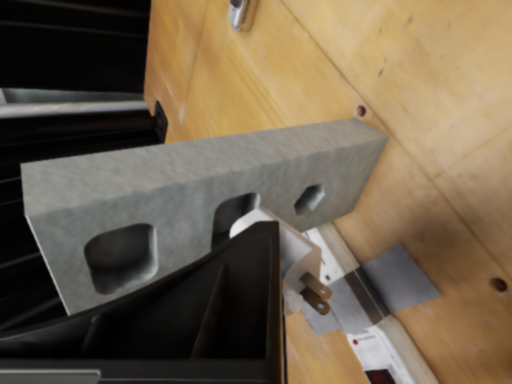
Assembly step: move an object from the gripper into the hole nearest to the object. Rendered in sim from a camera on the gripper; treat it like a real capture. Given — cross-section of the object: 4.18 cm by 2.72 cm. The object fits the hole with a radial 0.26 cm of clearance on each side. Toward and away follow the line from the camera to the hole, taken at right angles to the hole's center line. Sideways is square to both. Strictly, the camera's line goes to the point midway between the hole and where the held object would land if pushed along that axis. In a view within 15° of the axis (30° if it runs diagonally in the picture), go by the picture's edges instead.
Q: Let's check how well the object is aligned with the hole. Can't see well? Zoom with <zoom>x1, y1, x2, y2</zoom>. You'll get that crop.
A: <zoom>180, 144, 420, 384</zoom>
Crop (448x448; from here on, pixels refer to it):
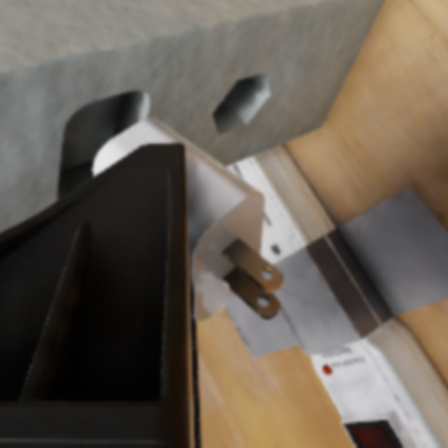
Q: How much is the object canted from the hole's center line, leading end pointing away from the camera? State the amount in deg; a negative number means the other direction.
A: 4
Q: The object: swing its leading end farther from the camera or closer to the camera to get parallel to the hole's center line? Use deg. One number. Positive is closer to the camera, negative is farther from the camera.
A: 4
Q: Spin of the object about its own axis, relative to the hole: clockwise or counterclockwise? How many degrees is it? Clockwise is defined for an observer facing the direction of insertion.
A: 13° counterclockwise
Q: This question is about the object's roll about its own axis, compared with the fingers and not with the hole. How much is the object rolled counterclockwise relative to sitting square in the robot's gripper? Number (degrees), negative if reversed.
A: -1
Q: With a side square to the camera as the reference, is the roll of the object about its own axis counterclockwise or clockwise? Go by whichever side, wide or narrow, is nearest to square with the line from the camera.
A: clockwise
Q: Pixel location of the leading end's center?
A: (132, 177)
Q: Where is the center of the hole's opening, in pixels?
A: (103, 149)
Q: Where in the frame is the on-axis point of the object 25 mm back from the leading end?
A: (187, 223)
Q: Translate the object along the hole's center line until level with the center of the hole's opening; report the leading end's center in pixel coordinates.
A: (107, 145)
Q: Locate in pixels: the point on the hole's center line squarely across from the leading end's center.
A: (128, 182)
